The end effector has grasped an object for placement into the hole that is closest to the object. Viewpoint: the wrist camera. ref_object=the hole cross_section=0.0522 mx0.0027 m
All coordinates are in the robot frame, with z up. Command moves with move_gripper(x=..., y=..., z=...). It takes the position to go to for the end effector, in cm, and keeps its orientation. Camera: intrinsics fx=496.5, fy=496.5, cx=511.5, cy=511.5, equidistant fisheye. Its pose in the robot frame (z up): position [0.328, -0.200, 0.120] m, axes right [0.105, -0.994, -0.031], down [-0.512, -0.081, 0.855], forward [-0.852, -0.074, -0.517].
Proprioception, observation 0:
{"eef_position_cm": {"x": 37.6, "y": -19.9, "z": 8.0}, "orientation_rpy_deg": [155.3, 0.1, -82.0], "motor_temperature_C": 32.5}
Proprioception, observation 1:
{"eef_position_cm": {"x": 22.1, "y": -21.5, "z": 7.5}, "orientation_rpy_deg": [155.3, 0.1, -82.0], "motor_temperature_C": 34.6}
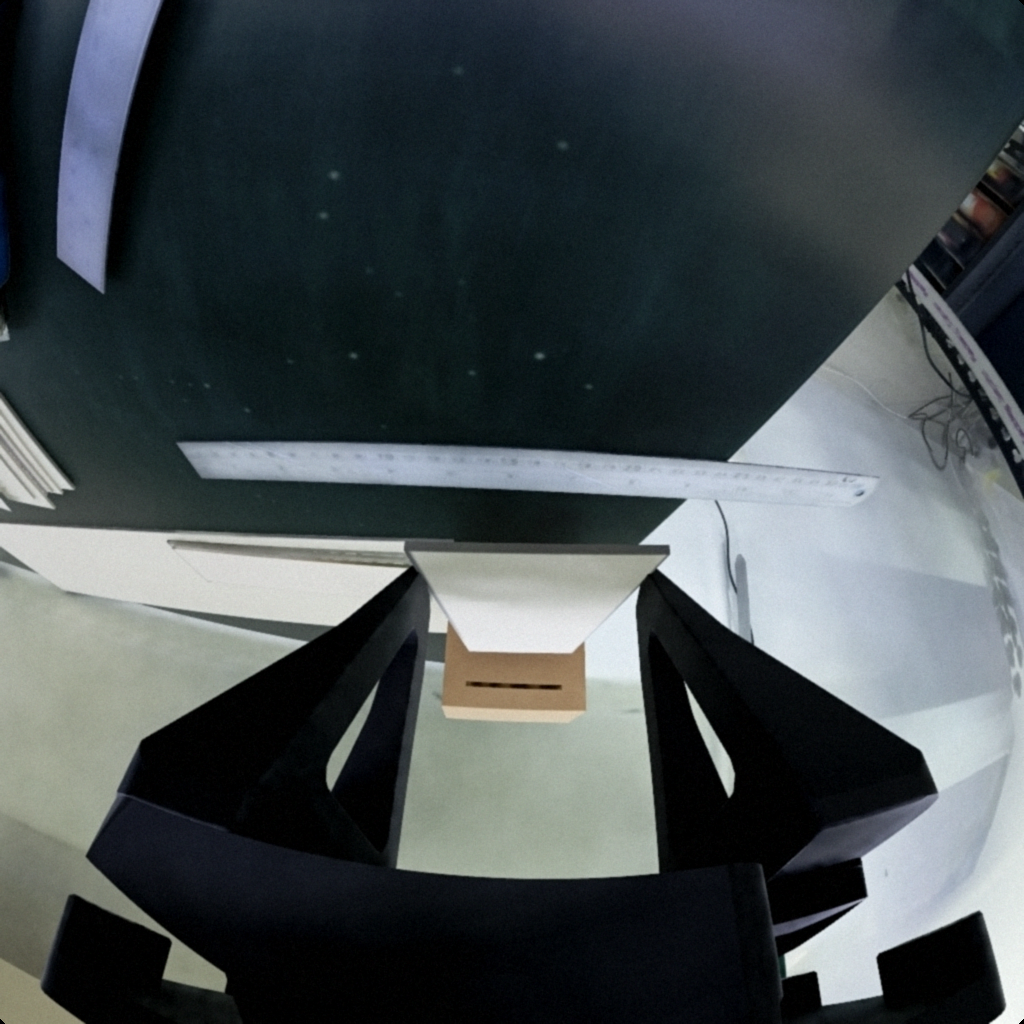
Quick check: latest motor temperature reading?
34.6 C

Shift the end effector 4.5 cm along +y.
move_gripper(x=22.1, y=-17.0, z=7.5)

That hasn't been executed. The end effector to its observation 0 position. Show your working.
Now at {"x": 22.1, "y": -21.5, "z": 7.5}
Move by {"x": 15.5, "y": 1.6, "z": 0.5}
x: 22.1 + 15.5 = 37.6
y: -21.5 + 1.6 = -19.9
z: 7.5 + 0.5 = 8.0
So: move_gripper(x=37.6, y=-19.9, z=8.0)
